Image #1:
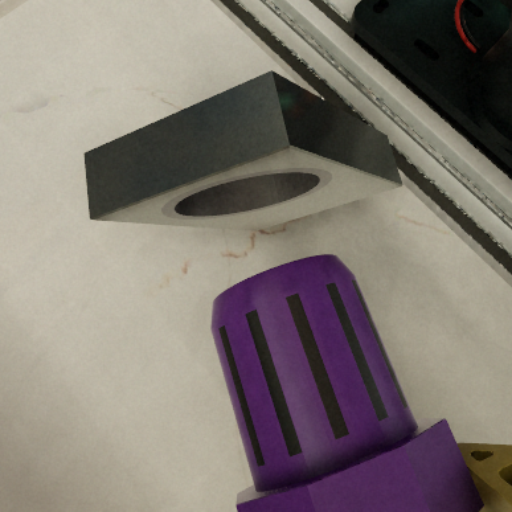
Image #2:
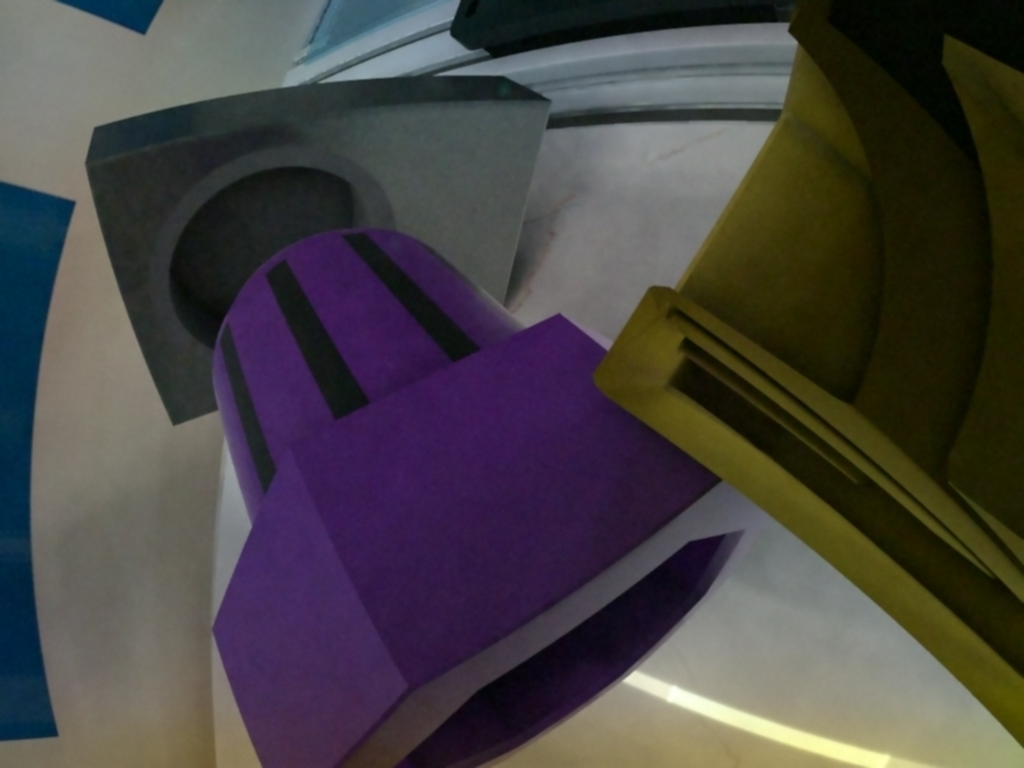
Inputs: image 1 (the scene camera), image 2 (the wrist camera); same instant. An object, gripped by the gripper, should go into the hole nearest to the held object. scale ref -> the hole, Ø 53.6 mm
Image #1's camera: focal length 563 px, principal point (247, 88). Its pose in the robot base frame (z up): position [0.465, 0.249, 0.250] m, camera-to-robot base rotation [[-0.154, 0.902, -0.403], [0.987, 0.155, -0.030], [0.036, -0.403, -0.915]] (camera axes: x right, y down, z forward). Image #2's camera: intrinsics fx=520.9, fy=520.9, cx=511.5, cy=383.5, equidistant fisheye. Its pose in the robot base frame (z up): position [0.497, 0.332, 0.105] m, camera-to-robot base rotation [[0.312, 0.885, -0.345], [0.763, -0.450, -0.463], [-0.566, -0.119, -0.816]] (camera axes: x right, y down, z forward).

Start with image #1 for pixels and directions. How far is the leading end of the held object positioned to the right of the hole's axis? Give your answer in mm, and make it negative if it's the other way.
+3.7

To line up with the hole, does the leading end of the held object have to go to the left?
Yes

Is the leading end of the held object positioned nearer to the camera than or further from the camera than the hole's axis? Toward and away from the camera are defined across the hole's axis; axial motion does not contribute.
Further
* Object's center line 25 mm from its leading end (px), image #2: (384, 416)
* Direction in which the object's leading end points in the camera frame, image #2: [-0.55, -0.56, 0.61]

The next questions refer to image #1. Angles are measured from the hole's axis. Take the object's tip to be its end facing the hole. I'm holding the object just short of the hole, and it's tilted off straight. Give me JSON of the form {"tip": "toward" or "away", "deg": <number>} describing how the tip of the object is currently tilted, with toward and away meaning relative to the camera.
{"tip": "away", "deg": 6}

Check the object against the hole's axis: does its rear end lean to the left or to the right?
Right

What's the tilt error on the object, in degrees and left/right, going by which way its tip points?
8° left
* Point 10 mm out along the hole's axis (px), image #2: (289, 294)
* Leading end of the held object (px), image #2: (336, 339)
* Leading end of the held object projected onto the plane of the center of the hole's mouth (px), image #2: (294, 260)
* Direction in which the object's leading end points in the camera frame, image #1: [-0.32, -0.82, 0.48]
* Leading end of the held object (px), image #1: (276, 280)
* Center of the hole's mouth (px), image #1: (247, 196)
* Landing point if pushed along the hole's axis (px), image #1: (258, 195)
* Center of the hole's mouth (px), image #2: (278, 271)
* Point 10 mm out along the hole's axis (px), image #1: (253, 223)
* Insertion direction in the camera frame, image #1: [-0.20, -0.90, 0.39]
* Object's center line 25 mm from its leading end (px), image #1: (302, 356)
